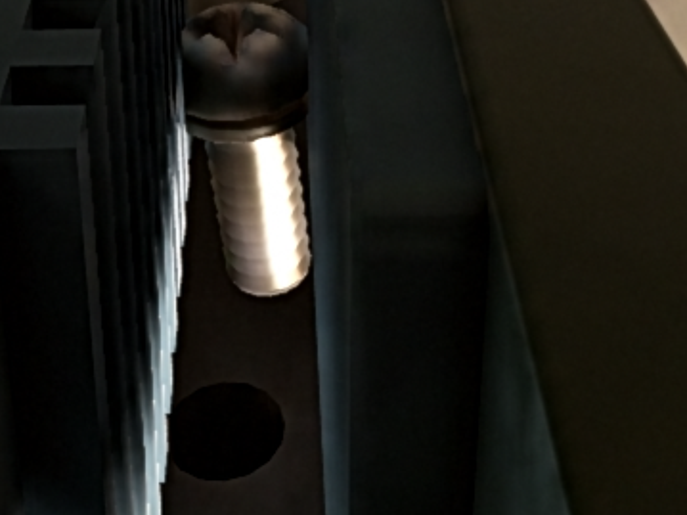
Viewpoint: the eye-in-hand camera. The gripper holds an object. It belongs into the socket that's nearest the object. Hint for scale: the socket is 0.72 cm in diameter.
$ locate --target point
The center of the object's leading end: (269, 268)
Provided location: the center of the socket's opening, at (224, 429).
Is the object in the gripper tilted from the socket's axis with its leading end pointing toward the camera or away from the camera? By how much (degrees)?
toward, 3°
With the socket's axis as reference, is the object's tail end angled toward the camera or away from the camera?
away
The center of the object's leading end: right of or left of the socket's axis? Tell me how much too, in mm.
right, 4.0 mm
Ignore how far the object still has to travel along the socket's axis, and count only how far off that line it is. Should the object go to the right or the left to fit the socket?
It should go to the left.
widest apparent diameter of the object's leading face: 86 px
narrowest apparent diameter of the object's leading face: 59 px
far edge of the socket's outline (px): (217, 382)
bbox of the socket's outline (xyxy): [163, 381, 285, 480]
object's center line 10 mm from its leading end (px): (248, 126)
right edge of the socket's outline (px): (284, 419)
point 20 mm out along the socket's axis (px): (181, 188)
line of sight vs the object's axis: 47°
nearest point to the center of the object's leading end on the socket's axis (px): (198, 283)
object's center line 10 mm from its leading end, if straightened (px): (251, 132)
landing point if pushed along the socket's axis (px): (289, 415)
